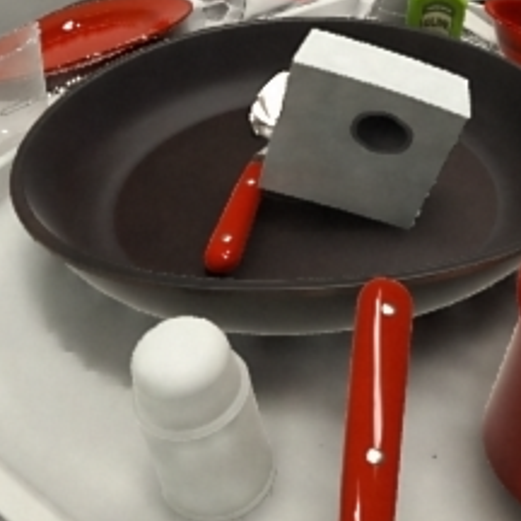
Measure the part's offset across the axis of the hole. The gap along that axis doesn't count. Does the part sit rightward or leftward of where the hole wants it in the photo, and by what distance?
Rightward, 10.4 mm

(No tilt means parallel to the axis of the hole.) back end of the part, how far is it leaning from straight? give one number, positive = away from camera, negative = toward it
+2°

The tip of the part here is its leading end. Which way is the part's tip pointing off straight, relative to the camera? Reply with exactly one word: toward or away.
toward

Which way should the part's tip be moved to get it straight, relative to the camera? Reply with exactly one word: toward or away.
away
